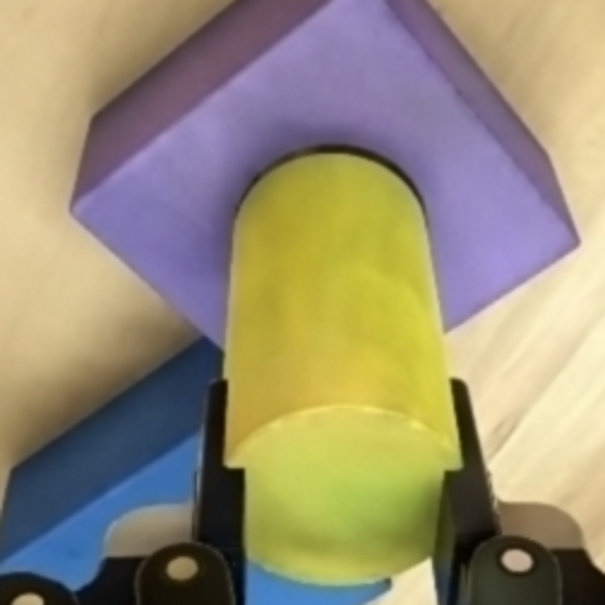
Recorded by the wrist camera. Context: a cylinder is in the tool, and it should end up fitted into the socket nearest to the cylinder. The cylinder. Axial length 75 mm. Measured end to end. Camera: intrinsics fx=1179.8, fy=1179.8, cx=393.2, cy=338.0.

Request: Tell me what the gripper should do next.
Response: Shift the cylinder 1.8 mm away from the viewer. Then guide it straight in.
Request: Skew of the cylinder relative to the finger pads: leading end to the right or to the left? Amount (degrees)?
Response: 0°
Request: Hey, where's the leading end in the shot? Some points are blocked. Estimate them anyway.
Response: (330, 235)
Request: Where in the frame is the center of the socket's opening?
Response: (331, 229)
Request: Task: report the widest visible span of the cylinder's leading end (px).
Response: 191
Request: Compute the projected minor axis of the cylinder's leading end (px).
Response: 160
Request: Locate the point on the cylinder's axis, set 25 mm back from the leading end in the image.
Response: (333, 309)
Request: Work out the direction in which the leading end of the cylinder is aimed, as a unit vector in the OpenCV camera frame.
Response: [-0.07, -0.61, 0.79]
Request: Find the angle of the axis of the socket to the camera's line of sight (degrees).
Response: 32
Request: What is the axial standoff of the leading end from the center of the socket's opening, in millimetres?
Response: 5.0
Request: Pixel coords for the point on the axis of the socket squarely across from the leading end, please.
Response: (332, 243)
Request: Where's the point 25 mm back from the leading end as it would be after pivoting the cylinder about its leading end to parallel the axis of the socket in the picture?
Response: (335, 309)
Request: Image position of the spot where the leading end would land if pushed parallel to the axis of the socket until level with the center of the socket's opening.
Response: (329, 222)
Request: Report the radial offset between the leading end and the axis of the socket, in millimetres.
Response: 1.8
